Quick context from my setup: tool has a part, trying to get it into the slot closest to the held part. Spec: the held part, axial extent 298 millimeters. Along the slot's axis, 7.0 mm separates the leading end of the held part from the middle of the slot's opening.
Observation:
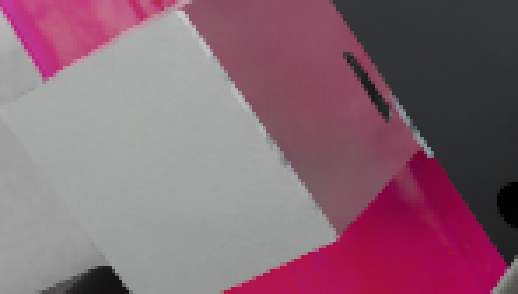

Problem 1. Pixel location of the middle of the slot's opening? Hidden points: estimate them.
[367, 86]
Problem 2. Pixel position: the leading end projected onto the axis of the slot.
[393, 73]
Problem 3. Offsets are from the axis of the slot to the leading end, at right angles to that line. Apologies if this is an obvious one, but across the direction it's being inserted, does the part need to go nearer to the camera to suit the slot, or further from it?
further
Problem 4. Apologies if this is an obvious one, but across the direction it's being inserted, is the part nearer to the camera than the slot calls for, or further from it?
nearer
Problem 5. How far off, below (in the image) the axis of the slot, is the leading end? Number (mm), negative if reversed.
11.0
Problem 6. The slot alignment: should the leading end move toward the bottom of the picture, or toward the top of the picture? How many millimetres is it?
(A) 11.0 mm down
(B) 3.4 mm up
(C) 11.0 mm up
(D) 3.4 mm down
C
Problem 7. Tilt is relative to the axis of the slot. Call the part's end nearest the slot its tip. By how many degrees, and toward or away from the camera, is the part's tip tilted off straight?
10 degrees, away from the camera.
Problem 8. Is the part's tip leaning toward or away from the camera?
It's leaning away from the camera.
